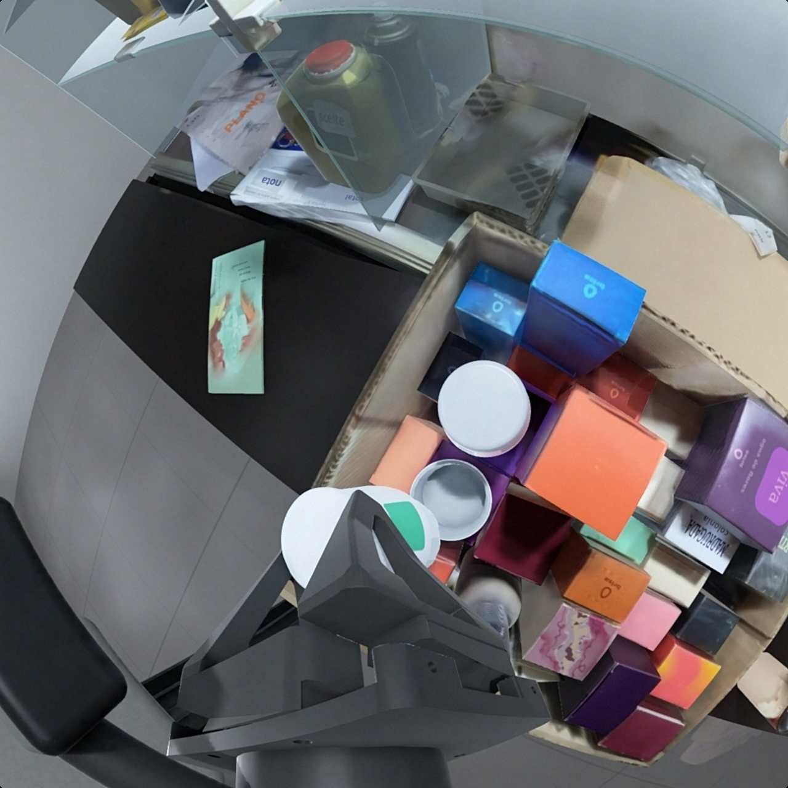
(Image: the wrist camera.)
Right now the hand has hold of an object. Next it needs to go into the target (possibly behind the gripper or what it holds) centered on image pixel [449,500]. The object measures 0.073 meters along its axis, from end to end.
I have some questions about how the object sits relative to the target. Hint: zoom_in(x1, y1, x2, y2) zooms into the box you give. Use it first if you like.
zoom_in(280, 400, 580, 700)
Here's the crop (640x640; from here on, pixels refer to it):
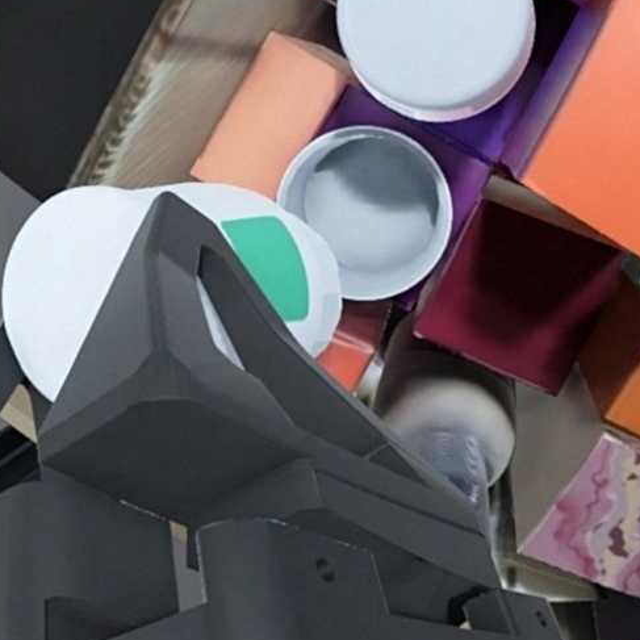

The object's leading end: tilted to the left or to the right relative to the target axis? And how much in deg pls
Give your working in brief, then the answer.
Leading end at [262, 293]
50 mm back along its center line: [149, 300]
If it were straight, that would be at [203, 349]
The difference has a component of 58.3 px to the left
At about 4.52 px/mm, that's 58.3 / 4.52 = 12.9 mm
Its tail end leans asin(12.9 / 50) = 15° that way, so its leading end points to the right
=> 15° right

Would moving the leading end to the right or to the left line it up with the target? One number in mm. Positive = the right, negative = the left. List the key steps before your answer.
Leading end at [262, 293], target at [362, 214]
Gap along the axis ≈ 36.7 mm
Pushed straight in, it lands at [292, 265]
Its miss has a component of 70.2 px to the left
Scale that way ≈ 3.26 px/mm
Offset = 70.2 / 3.26 = 21.5 mm
=> 21.5

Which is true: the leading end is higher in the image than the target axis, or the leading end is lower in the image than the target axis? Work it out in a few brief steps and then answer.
Leading end at [262, 293], target at [362, 214]
Gap along the axis ≈ 36.7 mm
Pushed straight in, it lands at [292, 265]
Its miss has a component of 52.8 px toward the bottom of the picture
Scale that way ≈ 3.2 px/mm
Offset = 52.8 / 3.2 = 16.5 mm
=> lower

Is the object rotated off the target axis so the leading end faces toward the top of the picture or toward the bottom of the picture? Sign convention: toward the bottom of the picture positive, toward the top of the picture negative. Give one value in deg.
11

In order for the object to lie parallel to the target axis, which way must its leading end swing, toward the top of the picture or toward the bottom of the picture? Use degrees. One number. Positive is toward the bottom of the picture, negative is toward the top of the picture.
-11
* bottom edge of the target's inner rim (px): [361, 292]
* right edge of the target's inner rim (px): [443, 214]
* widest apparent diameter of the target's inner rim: 159 px
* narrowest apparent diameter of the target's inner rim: 155 px
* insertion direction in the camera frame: [0.27, 0.12, 0.96]
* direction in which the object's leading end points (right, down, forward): [0.50, 0.29, 0.82]
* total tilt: 18°
